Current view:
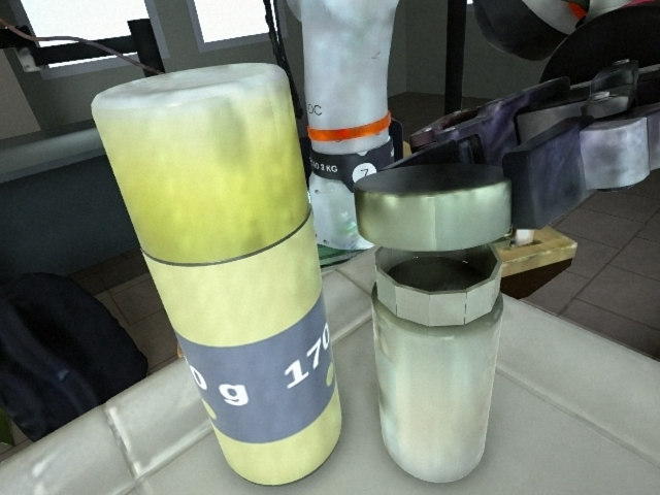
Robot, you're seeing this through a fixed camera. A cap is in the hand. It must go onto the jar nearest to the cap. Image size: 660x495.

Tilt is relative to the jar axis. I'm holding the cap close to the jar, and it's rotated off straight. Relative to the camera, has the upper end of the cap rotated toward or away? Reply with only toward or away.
away
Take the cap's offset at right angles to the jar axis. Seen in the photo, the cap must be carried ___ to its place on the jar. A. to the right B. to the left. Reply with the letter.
A
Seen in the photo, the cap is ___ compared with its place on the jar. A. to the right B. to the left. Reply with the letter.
B
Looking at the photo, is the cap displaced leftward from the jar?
Yes
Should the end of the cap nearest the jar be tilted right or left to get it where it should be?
left
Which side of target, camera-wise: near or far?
Near.
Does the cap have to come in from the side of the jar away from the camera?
No
